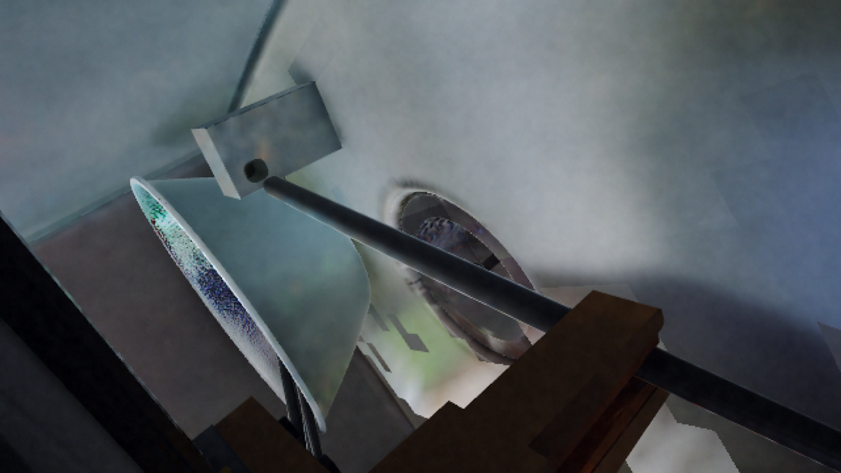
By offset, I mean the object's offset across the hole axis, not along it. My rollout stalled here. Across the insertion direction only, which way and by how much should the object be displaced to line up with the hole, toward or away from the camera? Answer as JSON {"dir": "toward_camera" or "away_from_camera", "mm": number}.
{"dir": "away_from_camera", "mm": 1.9}

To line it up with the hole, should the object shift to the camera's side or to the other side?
the other side

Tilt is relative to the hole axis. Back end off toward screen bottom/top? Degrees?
Toward screen bottom, 6°

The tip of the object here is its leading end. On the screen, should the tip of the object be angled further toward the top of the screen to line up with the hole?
No

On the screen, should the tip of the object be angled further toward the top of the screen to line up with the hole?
No

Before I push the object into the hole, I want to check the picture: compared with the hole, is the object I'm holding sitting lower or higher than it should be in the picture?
lower

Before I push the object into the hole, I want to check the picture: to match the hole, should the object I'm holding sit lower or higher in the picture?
higher

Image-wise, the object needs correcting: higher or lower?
Higher
